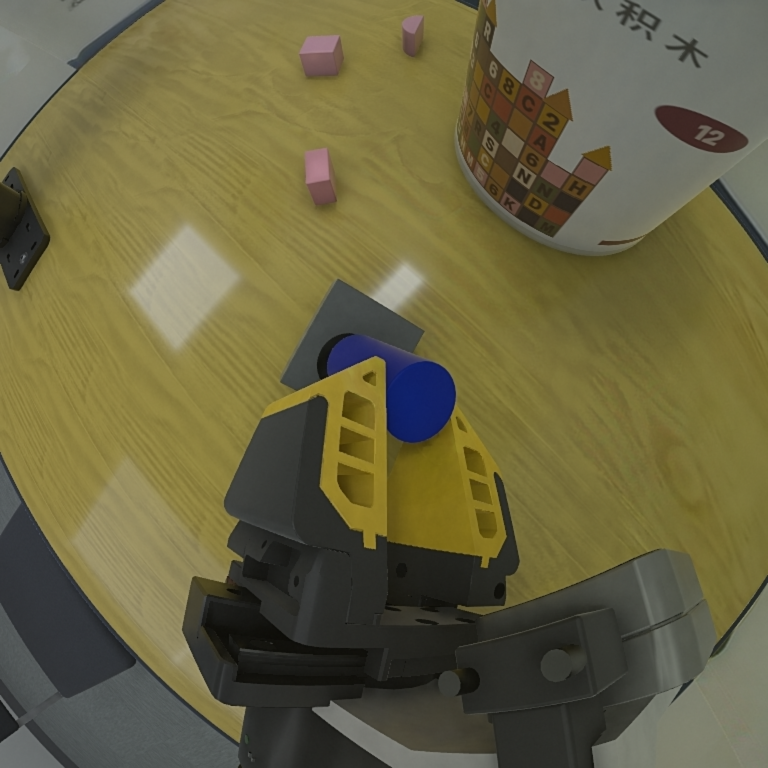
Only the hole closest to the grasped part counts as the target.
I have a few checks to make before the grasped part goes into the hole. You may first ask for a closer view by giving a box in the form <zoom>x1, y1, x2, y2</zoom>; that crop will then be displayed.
<zoom>290, 270, 480, 460</zoom>
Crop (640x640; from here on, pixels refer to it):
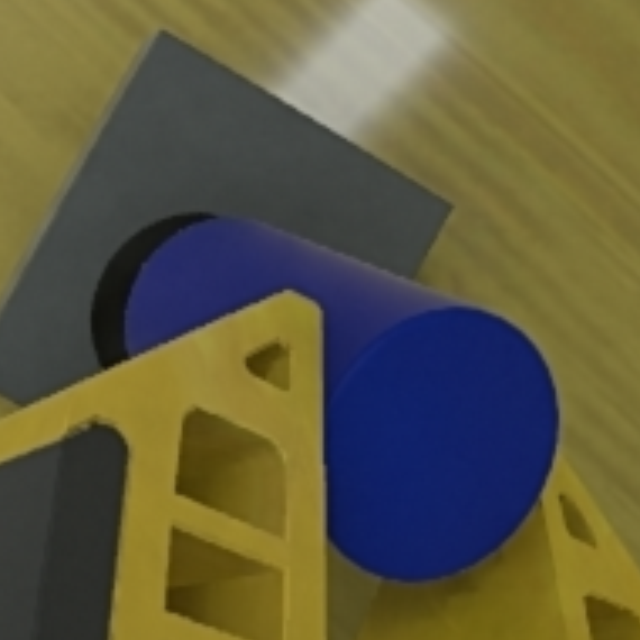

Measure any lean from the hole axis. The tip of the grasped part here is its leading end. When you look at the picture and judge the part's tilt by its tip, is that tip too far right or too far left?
The tip is too far left.

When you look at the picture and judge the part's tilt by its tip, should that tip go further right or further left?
The tip should go further right.

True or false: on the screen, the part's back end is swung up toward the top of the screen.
False

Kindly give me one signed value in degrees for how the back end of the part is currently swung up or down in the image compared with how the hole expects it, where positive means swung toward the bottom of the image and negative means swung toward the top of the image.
+6.8°

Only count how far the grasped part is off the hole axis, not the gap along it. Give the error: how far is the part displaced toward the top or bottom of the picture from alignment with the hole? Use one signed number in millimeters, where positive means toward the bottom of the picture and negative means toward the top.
-1.6 mm

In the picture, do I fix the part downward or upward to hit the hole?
Fix it downward in the picture.

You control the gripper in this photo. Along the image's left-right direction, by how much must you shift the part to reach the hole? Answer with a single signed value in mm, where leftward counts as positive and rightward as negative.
+1.1 mm

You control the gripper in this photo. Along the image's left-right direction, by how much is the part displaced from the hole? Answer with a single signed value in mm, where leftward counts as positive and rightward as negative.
-1.1 mm

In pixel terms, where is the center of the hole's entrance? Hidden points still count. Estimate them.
[197, 320]

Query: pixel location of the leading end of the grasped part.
[222, 319]

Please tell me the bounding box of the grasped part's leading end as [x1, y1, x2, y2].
[122, 216, 316, 419]

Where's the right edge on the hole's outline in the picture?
[302, 317]

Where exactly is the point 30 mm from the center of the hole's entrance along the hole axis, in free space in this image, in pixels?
[237, 347]

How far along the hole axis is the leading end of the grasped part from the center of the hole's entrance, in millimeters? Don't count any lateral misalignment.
Unclear from nearly end-on: about 3 to 23 mm. A look from the side would settle it.

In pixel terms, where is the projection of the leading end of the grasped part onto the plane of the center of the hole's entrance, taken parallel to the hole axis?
[205, 309]

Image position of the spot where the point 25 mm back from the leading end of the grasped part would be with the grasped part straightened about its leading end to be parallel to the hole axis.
[260, 343]

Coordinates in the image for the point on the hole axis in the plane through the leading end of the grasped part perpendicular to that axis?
[214, 331]
